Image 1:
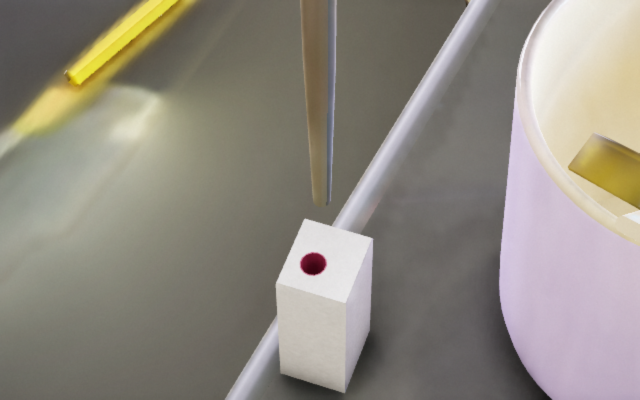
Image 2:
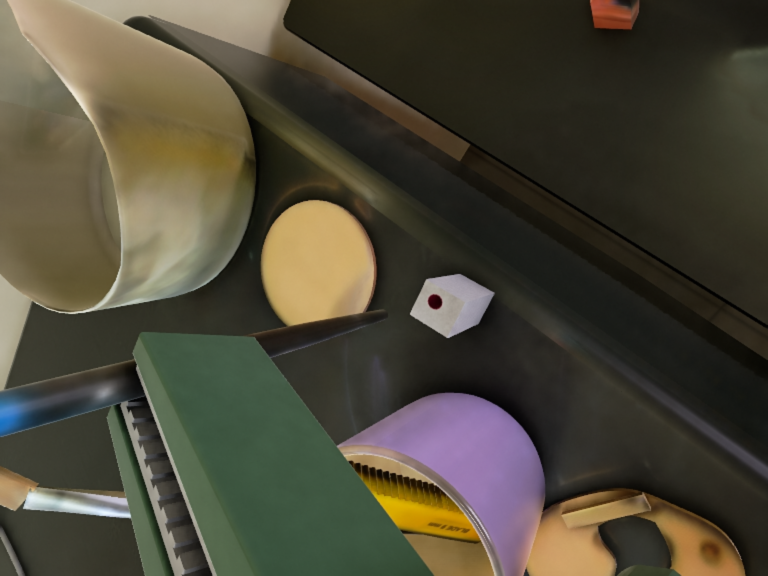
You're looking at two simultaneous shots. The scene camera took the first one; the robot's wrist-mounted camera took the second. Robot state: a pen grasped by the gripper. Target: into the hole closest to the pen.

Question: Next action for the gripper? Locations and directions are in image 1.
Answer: Shift the pen 2.1 mm left and 6.0 mm to the far side. Then slide it straight in.
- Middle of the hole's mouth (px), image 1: (313,263)
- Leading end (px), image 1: (321,202)
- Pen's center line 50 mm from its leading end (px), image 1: (319,50)
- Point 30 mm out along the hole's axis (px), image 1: (312,189)
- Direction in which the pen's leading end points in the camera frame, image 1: [0.01, 0.58, 0.81]
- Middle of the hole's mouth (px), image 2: (435,301)
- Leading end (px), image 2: (384,314)
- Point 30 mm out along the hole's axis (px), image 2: (404,310)
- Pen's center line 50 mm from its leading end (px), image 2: (300,336)
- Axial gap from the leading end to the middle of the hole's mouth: 33.6 mm
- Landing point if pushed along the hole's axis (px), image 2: (421,304)
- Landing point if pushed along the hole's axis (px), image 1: (322,285)
